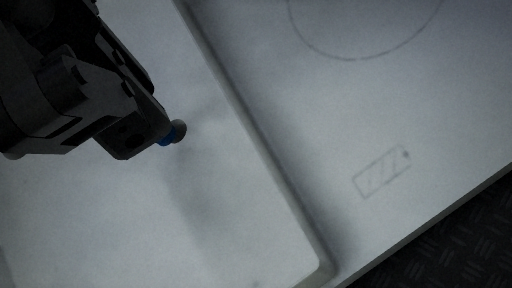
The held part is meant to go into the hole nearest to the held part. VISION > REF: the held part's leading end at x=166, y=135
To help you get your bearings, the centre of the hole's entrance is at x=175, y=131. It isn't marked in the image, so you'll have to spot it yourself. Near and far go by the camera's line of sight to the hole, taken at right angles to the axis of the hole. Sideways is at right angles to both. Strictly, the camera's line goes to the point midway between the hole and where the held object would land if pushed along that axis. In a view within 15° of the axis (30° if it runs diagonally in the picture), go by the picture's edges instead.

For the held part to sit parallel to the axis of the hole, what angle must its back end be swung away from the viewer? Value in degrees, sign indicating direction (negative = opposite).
-2

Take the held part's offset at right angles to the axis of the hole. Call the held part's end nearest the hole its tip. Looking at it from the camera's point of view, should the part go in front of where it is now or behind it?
behind

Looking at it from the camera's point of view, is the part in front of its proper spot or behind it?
front
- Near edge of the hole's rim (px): x=184, y=136
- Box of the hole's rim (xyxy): [164, 119, 186, 143]
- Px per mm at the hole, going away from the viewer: 2.2
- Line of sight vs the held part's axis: 41°
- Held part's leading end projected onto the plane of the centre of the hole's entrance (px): x=177, y=141
